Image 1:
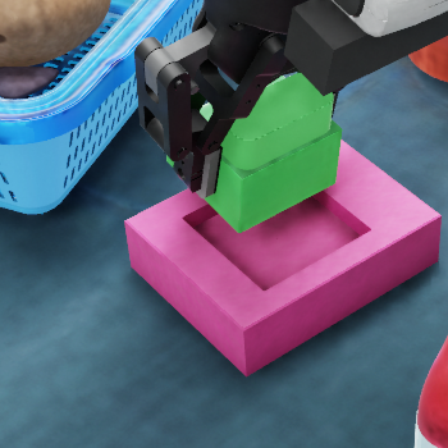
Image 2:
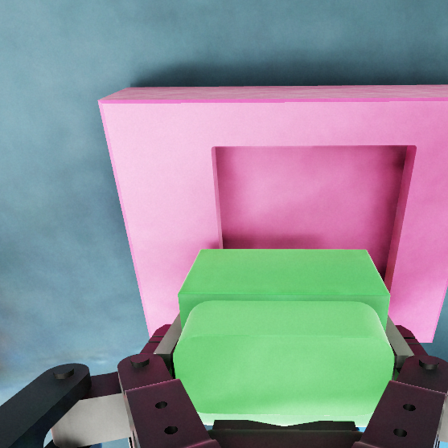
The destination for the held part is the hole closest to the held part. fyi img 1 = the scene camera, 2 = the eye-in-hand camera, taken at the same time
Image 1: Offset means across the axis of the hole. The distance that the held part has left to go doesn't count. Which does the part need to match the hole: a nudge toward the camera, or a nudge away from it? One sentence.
It needs a nudge toward the camera.

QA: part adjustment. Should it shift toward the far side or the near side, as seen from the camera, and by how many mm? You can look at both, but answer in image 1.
Near side, 32.4 mm

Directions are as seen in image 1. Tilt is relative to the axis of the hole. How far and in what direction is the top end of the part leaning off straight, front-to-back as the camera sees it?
5° toward the camera

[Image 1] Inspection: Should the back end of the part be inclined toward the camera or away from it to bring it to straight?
The back end should be inclined 5° away from the camera.

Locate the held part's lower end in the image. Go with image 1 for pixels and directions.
(251, 171)

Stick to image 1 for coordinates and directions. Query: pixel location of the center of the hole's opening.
(276, 223)

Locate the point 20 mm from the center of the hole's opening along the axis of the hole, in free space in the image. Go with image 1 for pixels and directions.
(275, 193)

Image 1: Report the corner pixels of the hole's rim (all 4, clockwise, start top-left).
(181, 217), (287, 162), (372, 229), (264, 291)

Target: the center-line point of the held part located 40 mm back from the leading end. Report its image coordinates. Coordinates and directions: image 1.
(254, 113)

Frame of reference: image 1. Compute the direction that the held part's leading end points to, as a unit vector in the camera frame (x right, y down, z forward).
[-0.11, 0.64, 0.76]

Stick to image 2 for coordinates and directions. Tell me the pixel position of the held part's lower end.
(282, 321)

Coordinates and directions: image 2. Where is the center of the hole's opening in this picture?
(309, 239)

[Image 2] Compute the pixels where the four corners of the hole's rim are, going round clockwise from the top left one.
(210, 146), (417, 145), (386, 312), (224, 313)

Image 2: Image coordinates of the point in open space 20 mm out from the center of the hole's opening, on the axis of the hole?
(313, 265)

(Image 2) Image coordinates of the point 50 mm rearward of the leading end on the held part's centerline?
(282, 405)

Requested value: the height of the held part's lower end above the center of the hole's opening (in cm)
0.72 cm

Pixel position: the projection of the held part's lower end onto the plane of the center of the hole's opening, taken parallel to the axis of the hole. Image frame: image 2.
(282, 311)

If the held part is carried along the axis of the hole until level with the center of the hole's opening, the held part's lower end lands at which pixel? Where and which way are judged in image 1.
(251, 182)
